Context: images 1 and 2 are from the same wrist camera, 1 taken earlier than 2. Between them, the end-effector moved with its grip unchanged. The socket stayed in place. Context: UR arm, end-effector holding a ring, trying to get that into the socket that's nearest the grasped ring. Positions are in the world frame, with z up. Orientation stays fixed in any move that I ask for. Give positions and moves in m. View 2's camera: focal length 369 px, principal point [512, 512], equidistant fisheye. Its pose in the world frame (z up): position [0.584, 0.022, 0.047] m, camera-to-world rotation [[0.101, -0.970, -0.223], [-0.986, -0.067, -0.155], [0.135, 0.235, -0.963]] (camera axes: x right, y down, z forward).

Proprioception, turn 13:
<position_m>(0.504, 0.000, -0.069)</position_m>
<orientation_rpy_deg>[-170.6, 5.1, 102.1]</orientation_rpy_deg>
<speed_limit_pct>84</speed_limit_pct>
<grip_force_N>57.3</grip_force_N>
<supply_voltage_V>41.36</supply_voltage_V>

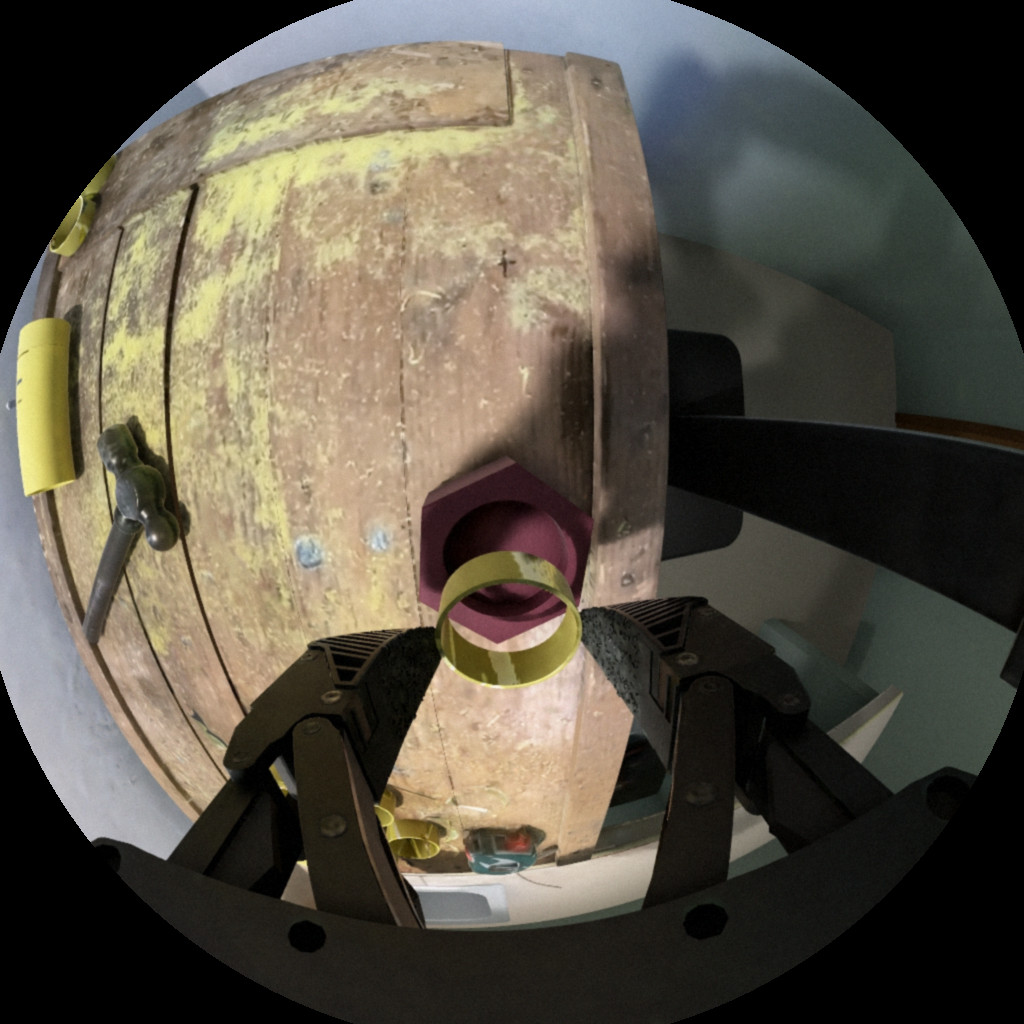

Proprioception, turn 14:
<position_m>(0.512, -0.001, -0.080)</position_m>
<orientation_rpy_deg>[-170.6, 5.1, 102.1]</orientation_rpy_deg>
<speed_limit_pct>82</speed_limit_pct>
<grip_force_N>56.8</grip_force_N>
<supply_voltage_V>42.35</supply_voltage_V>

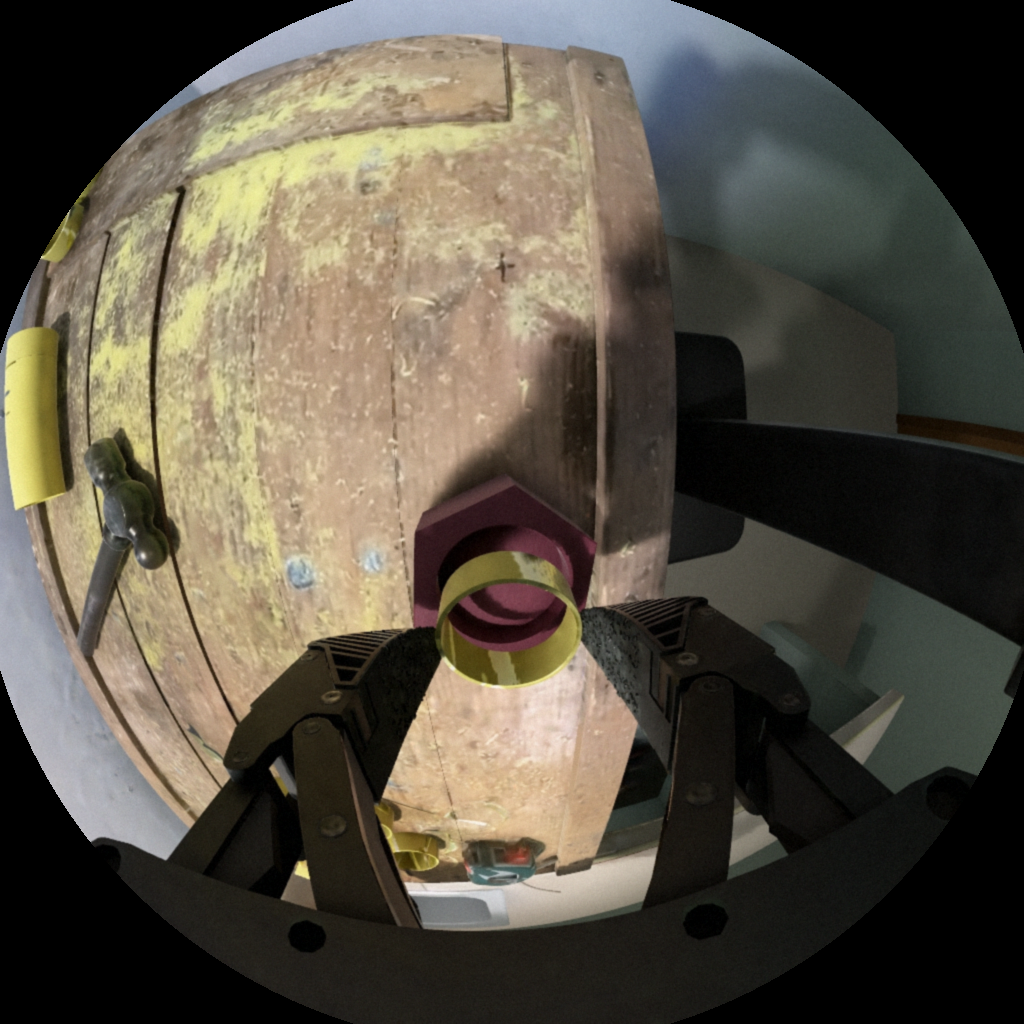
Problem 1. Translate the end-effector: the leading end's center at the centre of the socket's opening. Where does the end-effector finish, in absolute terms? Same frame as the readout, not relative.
(0.514, -0.001, -0.092)

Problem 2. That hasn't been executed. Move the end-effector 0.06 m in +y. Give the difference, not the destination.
(0.000, 0.060, 0.000)
